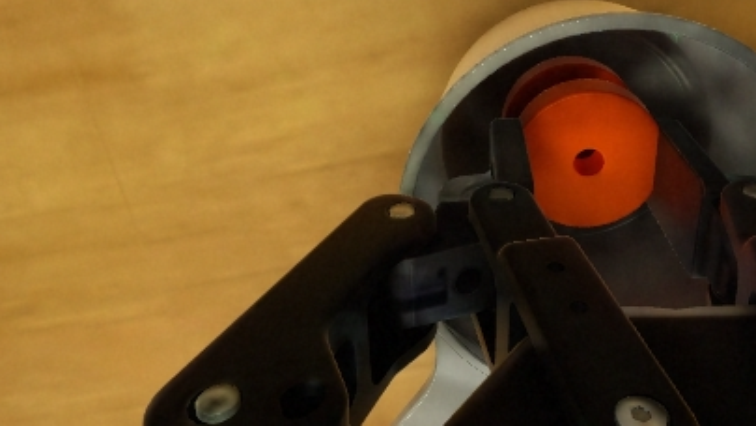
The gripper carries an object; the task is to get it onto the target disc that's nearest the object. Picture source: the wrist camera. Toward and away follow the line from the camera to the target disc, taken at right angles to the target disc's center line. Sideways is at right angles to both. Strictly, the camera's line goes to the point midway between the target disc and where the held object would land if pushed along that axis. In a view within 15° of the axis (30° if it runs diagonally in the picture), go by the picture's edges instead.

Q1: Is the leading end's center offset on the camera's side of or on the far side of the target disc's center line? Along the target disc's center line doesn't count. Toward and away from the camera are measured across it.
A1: far side
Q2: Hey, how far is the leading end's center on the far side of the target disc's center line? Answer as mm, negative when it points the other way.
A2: +2.1
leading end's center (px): (582, 145)
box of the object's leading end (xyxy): [509, 77, 654, 208]
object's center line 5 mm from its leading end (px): (585, 153)
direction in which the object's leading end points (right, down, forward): [0.00, -0.35, 0.94]
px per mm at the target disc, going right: 3.8
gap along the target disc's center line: 5.5 mm
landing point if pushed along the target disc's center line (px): (578, 137)
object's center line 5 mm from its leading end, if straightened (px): (585, 152)
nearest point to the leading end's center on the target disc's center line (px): (575, 139)
